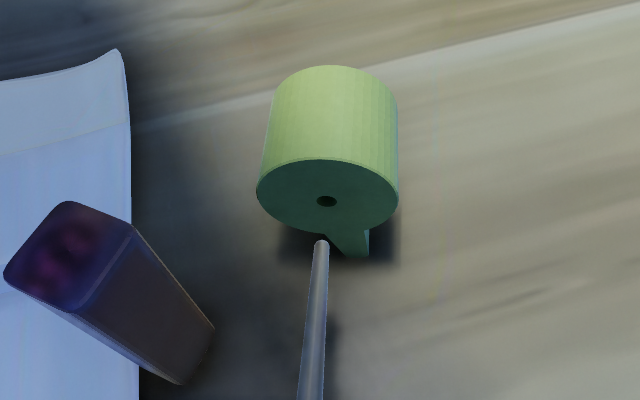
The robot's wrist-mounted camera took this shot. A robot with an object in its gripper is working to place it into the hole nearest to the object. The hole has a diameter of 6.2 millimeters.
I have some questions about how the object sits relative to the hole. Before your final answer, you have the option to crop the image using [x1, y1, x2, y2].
[220, 110, 440, 330]
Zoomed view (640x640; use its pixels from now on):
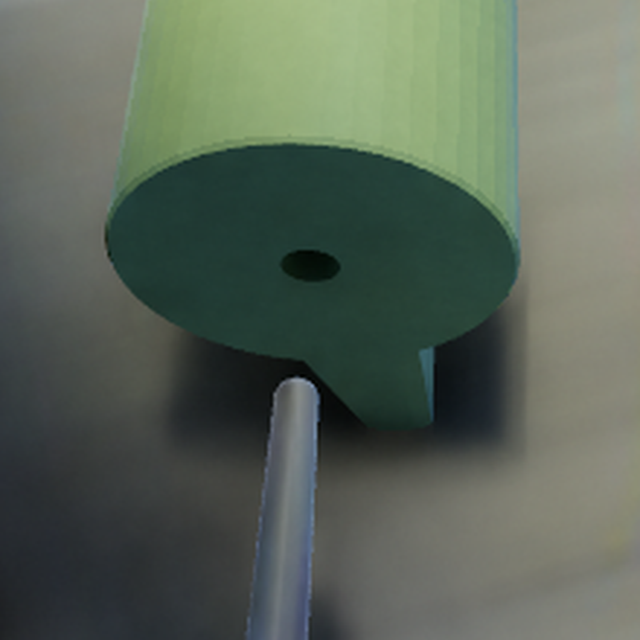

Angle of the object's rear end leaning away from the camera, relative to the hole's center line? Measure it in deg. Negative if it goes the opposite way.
2

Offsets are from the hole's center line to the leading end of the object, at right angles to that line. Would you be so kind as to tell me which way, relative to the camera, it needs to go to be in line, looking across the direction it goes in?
Away from the camera

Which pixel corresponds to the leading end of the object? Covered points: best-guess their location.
(297, 380)

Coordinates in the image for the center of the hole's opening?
(310, 266)

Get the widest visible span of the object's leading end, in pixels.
44 px

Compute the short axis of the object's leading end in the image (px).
19 px

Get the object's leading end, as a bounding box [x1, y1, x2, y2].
[276, 371, 319, 390]

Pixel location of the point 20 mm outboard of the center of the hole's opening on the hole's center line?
(295, 443)

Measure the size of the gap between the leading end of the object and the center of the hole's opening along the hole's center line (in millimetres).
18.0 mm

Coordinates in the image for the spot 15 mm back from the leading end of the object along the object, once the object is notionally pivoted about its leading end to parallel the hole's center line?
(284, 538)

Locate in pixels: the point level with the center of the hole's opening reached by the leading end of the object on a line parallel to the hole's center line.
(311, 216)
